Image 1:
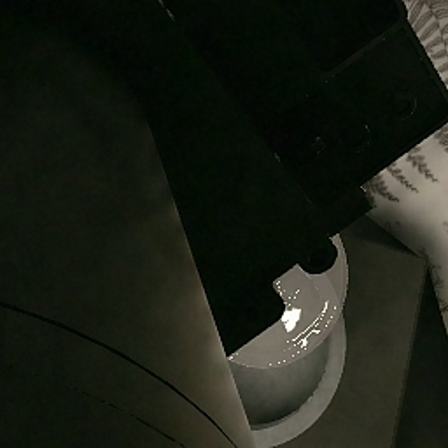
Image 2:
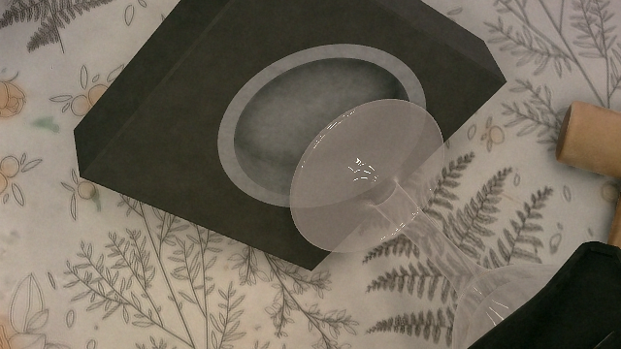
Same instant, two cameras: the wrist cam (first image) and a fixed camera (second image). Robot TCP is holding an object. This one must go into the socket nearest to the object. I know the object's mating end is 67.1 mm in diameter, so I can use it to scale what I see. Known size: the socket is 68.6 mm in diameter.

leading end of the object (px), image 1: (263,273)
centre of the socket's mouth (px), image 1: (241,330)
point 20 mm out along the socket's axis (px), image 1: (235,329)
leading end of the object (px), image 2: (367,176)
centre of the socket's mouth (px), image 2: (323,130)
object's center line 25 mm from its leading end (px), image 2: (400,209)
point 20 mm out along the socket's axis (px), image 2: (336,166)
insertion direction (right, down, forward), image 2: [-0.23, -0.67, 0.70]
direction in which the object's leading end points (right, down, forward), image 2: [-0.45, -0.49, 0.74]
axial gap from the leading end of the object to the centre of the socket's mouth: 10 mm
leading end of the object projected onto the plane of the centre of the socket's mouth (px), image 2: (360,158)
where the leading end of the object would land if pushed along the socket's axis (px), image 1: (265,275)
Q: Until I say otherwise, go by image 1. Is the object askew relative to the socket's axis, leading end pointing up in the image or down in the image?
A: down
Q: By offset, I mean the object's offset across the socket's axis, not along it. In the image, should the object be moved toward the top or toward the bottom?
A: Bottom
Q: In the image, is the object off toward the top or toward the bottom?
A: Top
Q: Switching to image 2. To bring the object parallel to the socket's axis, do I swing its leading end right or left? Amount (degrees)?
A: 16° right
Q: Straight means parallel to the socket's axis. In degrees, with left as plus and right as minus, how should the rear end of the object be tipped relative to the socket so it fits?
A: +16°
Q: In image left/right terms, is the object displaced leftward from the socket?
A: No
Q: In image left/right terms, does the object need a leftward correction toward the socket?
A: Yes
